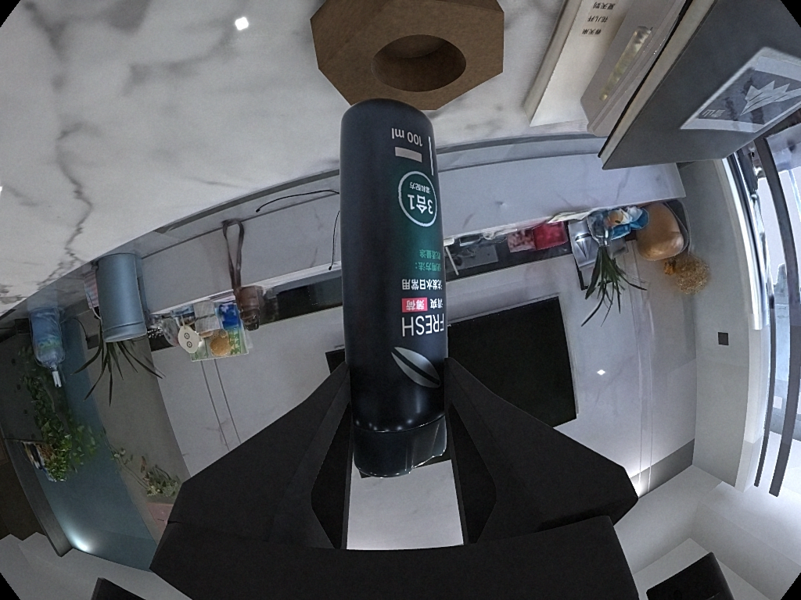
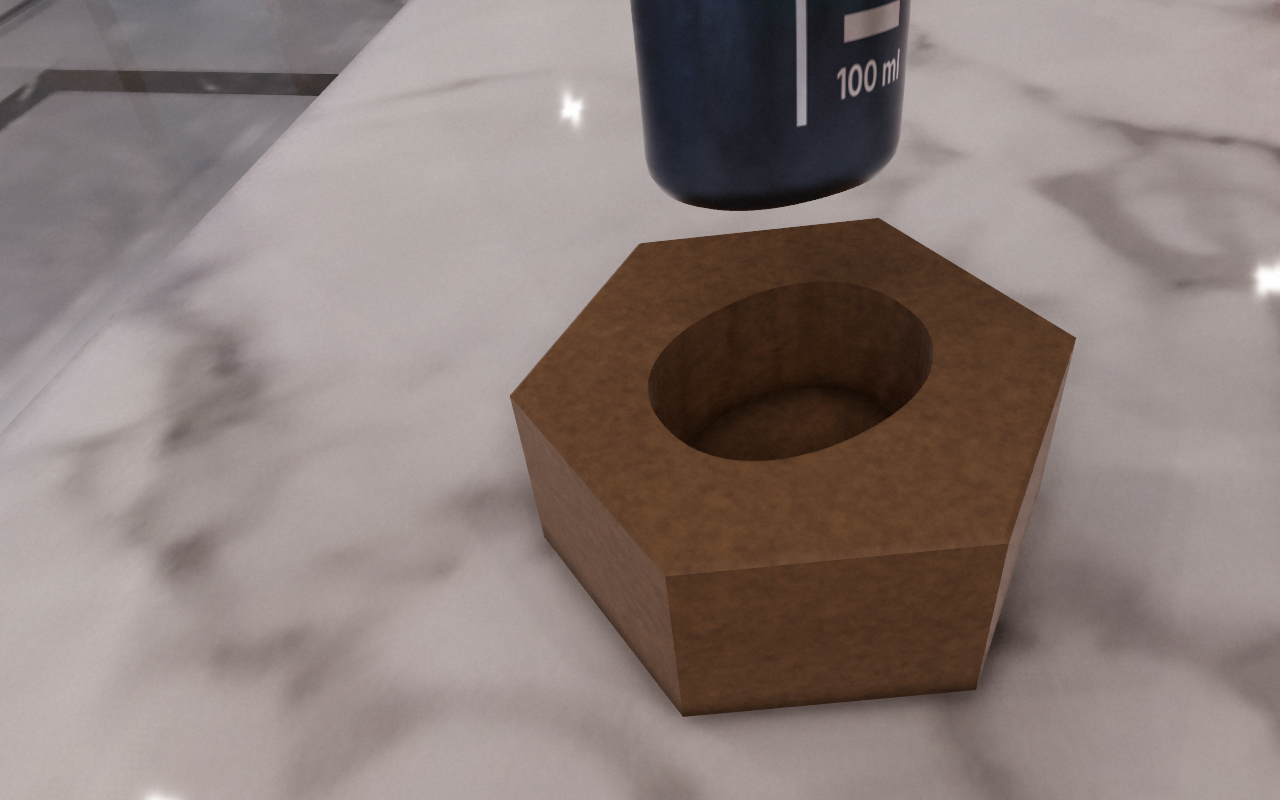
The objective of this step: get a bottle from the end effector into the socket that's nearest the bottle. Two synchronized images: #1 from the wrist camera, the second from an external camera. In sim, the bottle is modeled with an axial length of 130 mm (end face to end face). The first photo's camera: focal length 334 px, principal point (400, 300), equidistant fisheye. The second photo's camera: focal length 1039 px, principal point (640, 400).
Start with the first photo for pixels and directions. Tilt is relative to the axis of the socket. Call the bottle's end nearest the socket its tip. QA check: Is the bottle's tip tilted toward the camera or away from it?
The tip is tilted 2.2° away from the camera.
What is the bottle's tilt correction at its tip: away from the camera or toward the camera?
The tip needs 2.2° toward the camera.
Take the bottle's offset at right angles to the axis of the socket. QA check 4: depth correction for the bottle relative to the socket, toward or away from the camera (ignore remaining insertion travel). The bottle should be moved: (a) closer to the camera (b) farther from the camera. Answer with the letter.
a
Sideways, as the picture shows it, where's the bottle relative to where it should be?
Too far left
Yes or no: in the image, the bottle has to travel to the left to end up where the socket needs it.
No
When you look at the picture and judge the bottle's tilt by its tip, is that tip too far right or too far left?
The tip is too far right.
